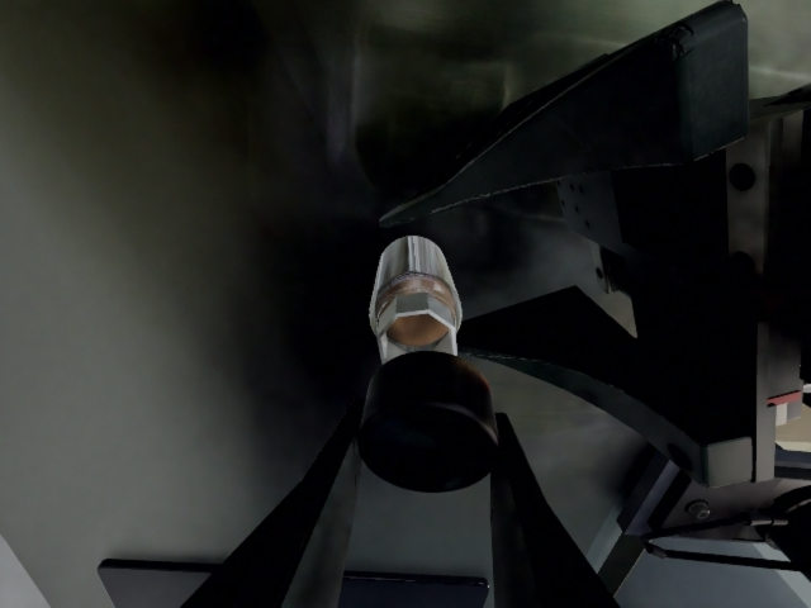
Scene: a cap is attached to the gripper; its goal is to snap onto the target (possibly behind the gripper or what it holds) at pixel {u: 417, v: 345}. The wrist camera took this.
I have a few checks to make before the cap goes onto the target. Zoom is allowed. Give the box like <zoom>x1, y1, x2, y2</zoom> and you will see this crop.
<zoom>300, 270, 540, 510</zoom>
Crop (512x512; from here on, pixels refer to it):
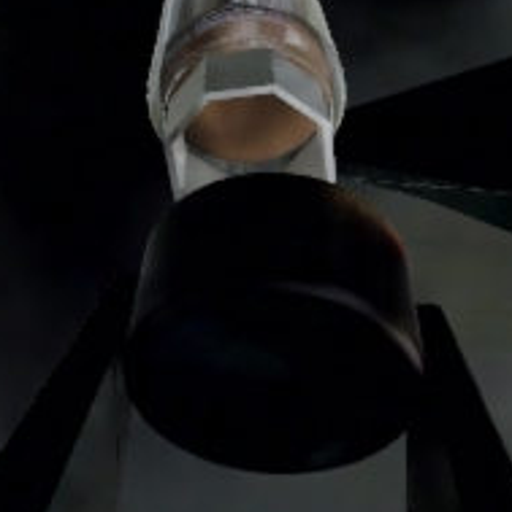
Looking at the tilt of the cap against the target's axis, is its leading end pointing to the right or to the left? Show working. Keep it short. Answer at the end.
Leading end at (274, 272)
10 mm back along its center line: (273, 330)
If it were straight, that would be at (279, 324)
The difference has a component of 6.8 px to the left
At about 7.79 px/mm, that's 6.8 / 7.79 = 0.9 mm
Its tail end leans asin(0.9 / 10) = 5° that way, so its leading end points to the right
Final answer: Right
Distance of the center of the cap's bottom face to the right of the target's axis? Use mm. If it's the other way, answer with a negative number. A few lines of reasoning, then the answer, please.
Leading end at (274, 272), target at (249, 161)
Gap along the axis ≈ 27.9 mm
Pushed straight on, it lands at (264, 166)
Its miss has a component of 13.6 px to the right
Scale that way ≈ 5.7 px/mm
Offset = 13.6 / 5.7 = 2.4 mm
Final answer: +2.4
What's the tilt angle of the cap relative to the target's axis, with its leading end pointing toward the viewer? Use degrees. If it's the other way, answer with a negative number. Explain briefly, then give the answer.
If it were straight, the cap would be seen about 41° from end-on
It's seen about 47° from end-on
Its tail end leans 47 - 41 = 6° away from the viewer, so its leading end points toward the viewer
Final answer: +6
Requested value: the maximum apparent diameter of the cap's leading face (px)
263 px
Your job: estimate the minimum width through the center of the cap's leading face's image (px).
186 px
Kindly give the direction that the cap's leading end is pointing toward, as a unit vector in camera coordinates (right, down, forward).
[0.07, -0.52, 0.85]
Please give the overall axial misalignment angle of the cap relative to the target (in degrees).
8°
